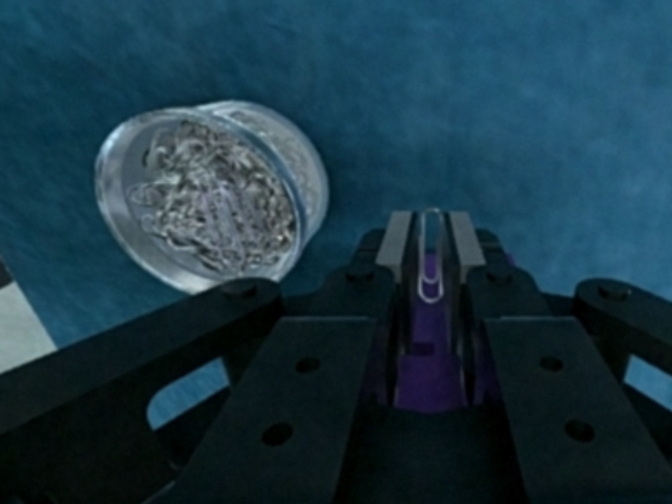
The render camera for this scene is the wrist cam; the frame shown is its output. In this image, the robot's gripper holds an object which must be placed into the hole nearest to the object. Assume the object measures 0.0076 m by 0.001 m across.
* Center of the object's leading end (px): (430, 302)
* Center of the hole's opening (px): (412, 349)
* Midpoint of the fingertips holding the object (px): (430, 255)
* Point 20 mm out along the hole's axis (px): (409, 287)
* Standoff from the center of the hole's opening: 6.4 mm
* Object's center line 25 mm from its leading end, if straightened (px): (428, 224)
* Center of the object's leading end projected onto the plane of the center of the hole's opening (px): (430, 319)

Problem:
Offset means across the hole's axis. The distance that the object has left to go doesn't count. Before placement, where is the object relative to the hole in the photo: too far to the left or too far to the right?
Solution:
It's too far to the right.

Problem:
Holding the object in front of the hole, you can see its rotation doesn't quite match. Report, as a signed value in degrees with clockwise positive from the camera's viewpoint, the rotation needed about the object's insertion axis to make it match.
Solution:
-14 degrees

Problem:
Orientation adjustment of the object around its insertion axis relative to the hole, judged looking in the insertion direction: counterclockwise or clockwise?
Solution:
counterclockwise

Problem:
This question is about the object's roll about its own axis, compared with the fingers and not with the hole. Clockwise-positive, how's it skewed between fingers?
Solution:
+15°

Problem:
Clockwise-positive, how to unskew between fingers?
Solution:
-15°

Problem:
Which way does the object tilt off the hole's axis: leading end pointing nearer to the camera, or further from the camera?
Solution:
Nearer

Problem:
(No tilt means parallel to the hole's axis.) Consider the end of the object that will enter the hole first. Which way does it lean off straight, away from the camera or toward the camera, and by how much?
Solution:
Toward the camera, 9°

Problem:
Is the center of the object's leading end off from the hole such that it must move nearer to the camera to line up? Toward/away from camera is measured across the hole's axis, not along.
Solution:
Yes

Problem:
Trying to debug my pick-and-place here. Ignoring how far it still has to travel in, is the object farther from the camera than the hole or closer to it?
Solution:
Farther
